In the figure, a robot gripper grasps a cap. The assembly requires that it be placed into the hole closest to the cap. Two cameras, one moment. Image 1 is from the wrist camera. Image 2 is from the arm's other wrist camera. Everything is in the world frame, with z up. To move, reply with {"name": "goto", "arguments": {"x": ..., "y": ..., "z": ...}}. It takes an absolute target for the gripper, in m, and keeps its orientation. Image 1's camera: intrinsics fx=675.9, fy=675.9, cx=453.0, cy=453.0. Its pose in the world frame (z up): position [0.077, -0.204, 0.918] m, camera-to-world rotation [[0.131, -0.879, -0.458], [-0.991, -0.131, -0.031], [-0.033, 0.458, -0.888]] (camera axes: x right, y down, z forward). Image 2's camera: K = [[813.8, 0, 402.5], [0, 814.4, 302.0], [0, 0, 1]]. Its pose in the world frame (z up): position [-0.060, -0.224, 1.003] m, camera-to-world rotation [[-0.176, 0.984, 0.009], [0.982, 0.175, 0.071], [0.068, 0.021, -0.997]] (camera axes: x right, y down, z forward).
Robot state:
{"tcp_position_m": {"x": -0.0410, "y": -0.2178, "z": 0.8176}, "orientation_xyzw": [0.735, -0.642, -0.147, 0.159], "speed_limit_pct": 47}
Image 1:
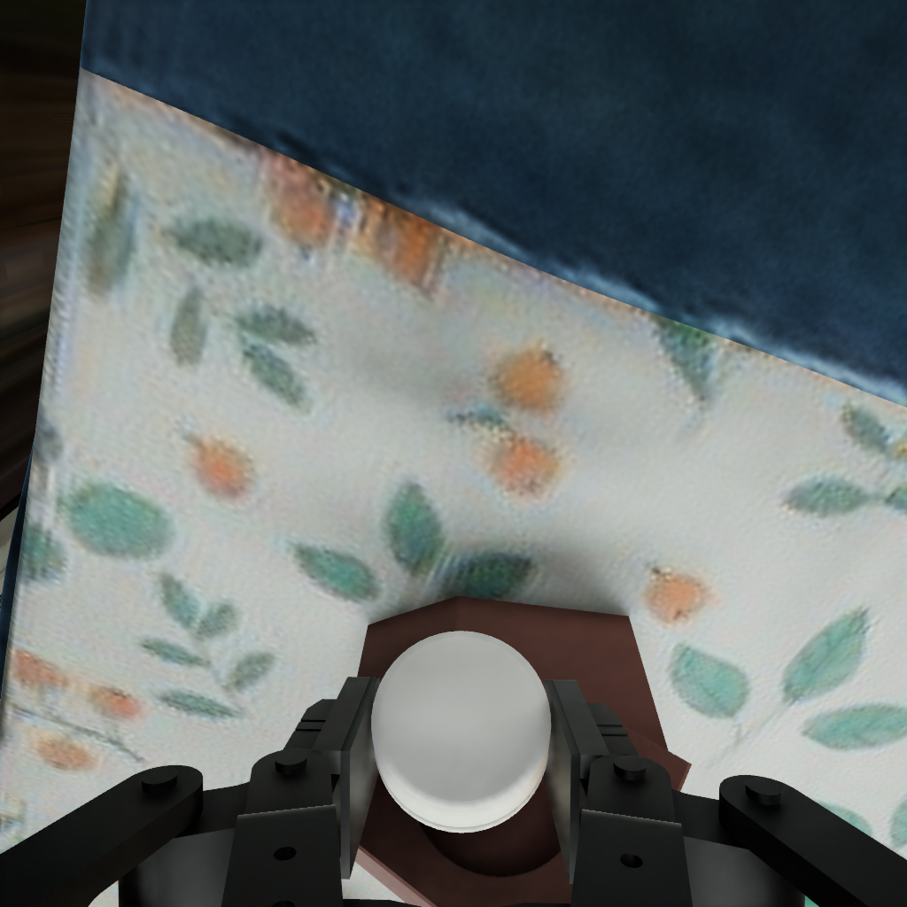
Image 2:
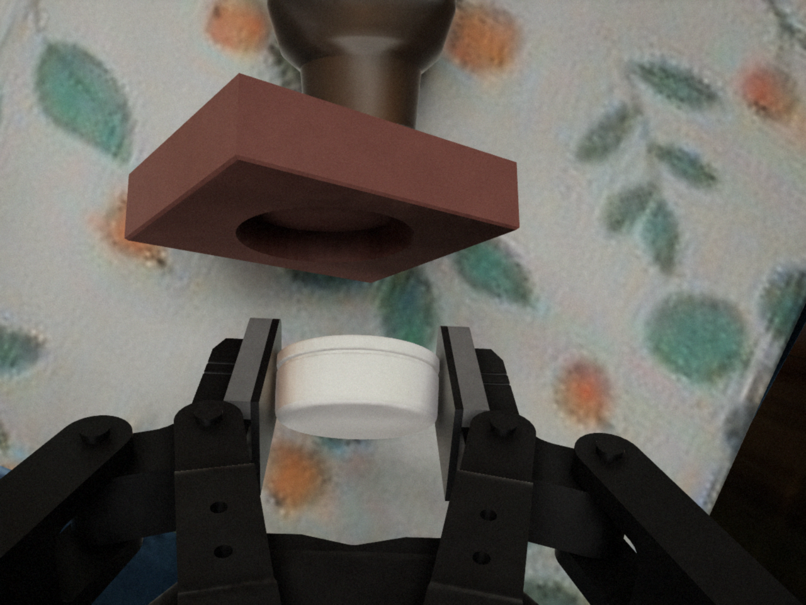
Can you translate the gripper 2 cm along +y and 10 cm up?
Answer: {"name": "goto", "arguments": {"x": -0.0410, "y": -0.1978, "z": 0.9176}}

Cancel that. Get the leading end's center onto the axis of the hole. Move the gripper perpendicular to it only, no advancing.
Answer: {"name": "goto", "arguments": {"x": -0.0388, "y": -0.2252, "z": 0.8141}}
